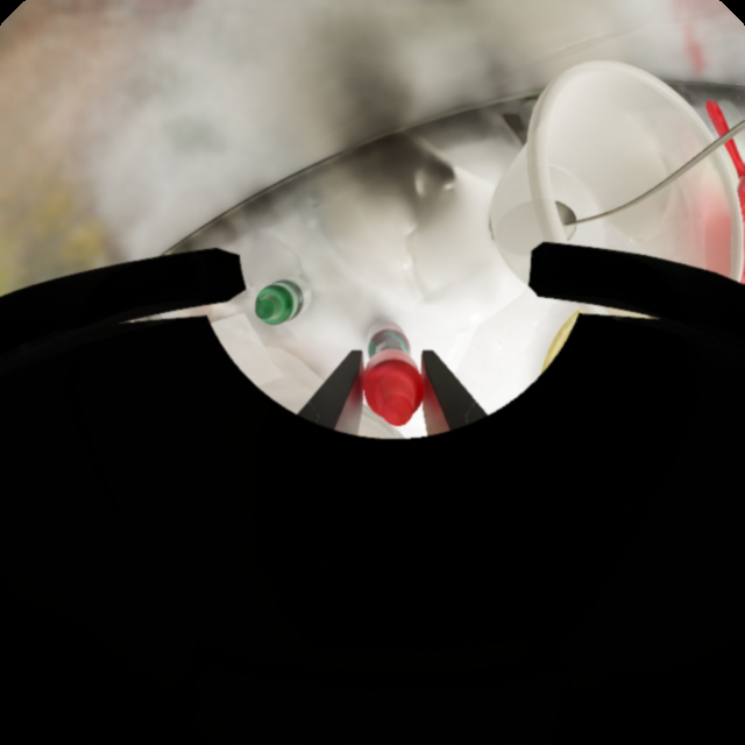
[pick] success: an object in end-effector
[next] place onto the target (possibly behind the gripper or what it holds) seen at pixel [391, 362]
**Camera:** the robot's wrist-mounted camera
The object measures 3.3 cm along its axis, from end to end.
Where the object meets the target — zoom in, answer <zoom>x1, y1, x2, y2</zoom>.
<zoom>310, 290, 460, 440</zoom>
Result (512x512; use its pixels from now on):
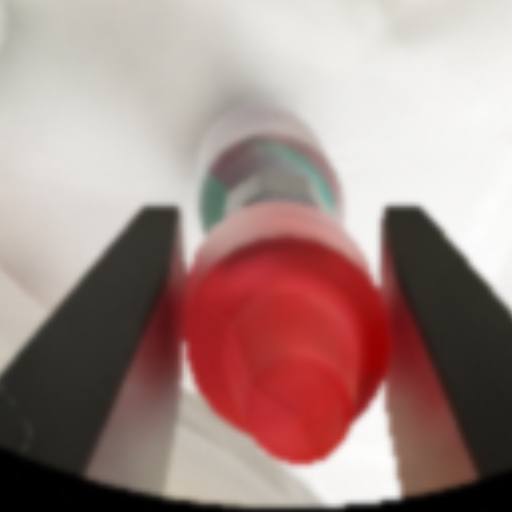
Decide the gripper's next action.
Shift the object 1 mm right and 5 mm toward the bottom of the picture. Then guide it straight on.
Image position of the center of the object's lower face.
(280, 297)
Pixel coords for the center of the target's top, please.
(278, 246)
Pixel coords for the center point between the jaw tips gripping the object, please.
(273, 244)
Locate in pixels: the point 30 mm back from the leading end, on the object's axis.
(284, 400)
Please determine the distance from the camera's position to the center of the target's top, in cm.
16.8 cm
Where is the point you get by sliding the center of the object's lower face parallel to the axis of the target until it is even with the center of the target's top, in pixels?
(272, 211)
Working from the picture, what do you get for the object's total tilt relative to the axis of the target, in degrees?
1.4°
